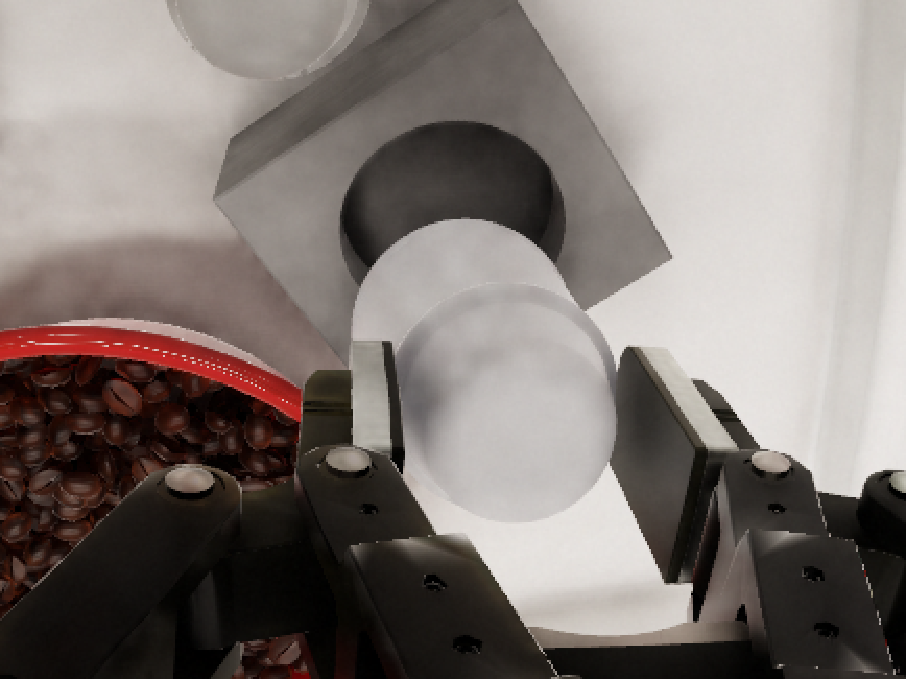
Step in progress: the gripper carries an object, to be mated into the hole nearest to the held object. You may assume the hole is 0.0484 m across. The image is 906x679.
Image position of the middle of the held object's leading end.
(462, 328)
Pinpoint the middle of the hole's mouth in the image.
(453, 229)
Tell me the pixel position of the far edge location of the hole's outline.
(473, 326)
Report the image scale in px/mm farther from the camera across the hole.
4.3
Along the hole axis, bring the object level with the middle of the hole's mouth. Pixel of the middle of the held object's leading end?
(456, 297)
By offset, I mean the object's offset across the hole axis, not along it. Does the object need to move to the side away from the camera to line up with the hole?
No
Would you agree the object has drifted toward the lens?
No
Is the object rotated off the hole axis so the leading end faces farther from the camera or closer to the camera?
Farther
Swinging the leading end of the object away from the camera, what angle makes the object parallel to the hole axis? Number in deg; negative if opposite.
-15
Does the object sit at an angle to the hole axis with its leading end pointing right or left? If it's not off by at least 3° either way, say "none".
Left
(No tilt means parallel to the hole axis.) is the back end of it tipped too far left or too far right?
right
